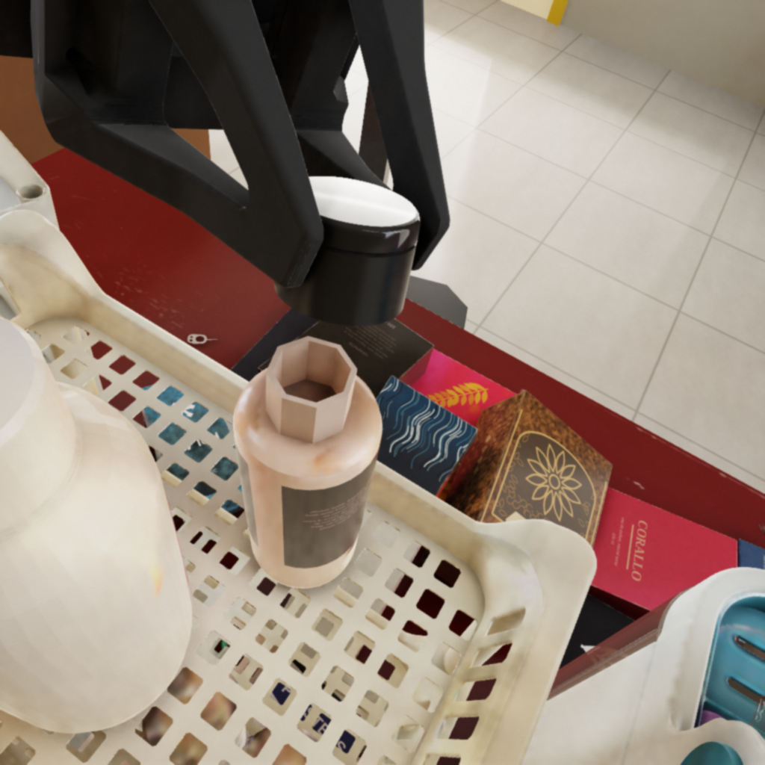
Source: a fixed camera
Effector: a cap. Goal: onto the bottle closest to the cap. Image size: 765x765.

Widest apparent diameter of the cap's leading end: 131 px
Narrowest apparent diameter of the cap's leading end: 59 px
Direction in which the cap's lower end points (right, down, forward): [-0.19, 0.81, 0.56]
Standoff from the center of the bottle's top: 28.7 mm
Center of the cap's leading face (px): [339, 292]
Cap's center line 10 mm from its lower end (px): [347, 246]
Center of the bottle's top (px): [312, 370]
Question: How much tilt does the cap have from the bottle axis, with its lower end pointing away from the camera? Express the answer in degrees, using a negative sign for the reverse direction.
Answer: -17
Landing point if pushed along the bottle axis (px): [328, 378]
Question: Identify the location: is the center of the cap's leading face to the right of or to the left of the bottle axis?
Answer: Right
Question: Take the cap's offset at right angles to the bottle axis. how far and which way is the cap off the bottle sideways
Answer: 4.0 mm right
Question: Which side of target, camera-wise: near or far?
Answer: Near.
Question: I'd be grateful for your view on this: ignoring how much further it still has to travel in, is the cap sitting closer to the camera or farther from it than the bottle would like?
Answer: closer
